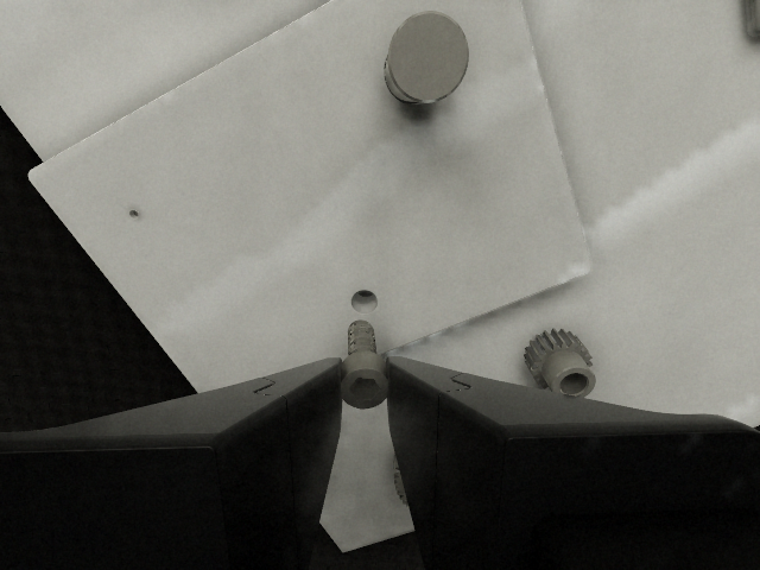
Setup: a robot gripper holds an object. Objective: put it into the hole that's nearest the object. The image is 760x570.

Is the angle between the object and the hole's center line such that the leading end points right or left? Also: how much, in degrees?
Left, 4 degrees
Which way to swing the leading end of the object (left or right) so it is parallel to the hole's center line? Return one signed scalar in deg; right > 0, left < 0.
4
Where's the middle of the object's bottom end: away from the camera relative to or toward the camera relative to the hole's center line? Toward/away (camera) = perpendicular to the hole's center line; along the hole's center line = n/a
Away
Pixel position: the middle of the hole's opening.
[364, 302]
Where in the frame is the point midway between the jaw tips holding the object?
[368, 370]
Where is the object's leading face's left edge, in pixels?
[347, 330]
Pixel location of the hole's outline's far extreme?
[363, 313]
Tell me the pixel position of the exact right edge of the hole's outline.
[377, 303]
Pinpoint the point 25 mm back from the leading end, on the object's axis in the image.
[364, 381]
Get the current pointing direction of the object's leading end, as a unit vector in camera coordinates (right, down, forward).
[-0.08, -0.41, 0.91]
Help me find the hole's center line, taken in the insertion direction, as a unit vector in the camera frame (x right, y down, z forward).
[0.00, -0.41, 0.91]
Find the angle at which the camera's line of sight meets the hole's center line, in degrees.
27 degrees
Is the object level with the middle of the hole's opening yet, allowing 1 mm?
No
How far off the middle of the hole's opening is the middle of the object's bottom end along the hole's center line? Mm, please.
17 mm
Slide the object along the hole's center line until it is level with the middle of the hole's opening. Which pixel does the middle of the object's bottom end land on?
[362, 306]
